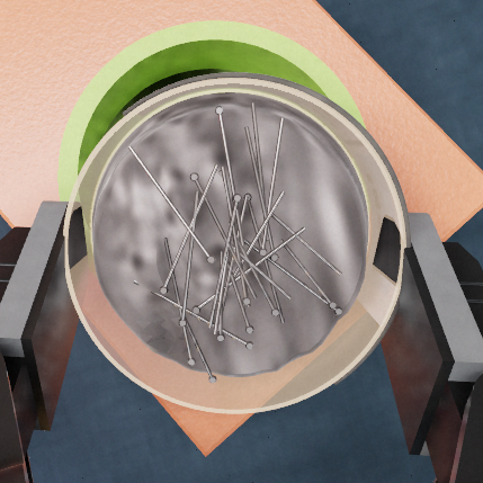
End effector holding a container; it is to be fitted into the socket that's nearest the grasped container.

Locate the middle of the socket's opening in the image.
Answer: (213, 171)
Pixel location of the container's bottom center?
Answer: (227, 229)
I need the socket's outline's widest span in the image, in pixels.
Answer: 275
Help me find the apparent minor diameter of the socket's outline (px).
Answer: 269
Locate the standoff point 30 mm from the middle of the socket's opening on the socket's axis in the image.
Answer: (220, 142)
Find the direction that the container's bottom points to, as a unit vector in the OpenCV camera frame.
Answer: [0.09, -0.12, 0.99]
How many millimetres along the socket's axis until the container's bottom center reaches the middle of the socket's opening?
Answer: Can't tell exactly from nearly end-on: about 2 to 17 mm. A side view would help.
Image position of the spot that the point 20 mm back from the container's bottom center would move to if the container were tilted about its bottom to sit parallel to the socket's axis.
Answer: (234, 220)
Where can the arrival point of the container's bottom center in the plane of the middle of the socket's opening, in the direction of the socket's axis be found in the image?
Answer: (225, 232)
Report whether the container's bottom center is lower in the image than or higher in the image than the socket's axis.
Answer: Lower
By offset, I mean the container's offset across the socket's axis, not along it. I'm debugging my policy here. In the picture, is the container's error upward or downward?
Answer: Downward
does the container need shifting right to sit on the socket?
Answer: no
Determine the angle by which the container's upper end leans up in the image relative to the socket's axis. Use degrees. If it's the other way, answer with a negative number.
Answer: -13
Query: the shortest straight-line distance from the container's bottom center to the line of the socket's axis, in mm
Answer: 13.9
